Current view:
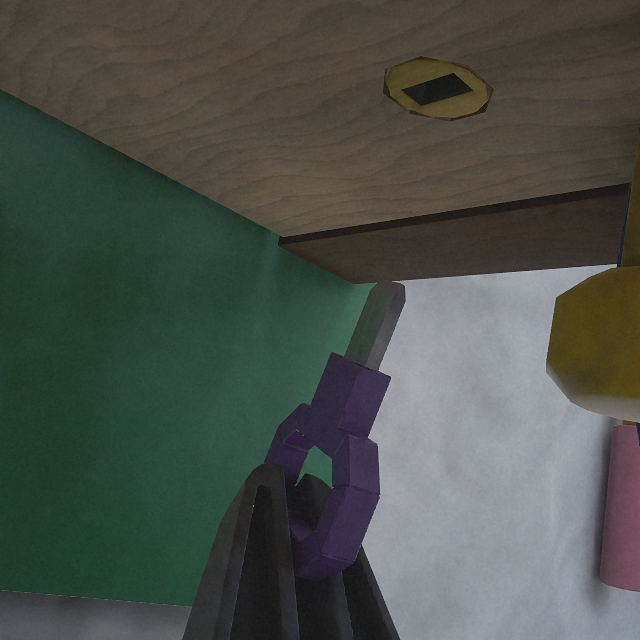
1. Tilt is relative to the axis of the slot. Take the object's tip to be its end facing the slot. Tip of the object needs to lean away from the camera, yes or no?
Yes
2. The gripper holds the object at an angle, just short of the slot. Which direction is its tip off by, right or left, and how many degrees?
Right, 9 degrees
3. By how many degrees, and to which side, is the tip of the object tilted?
9° to the right
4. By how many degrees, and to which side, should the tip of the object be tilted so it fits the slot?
9° to the left
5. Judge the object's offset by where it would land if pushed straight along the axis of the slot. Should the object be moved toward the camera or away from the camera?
toward the camera
